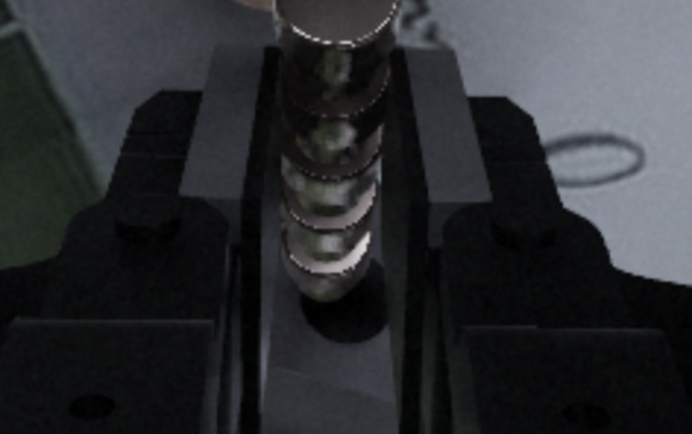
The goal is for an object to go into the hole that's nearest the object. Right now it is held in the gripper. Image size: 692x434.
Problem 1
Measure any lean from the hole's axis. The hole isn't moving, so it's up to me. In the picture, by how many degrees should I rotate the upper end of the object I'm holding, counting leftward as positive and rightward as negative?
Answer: -5°

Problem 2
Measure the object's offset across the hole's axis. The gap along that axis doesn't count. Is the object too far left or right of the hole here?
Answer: left

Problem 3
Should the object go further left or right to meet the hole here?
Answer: right

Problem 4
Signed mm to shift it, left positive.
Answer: -4 mm

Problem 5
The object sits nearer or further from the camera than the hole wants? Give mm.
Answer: Further, 1 mm.
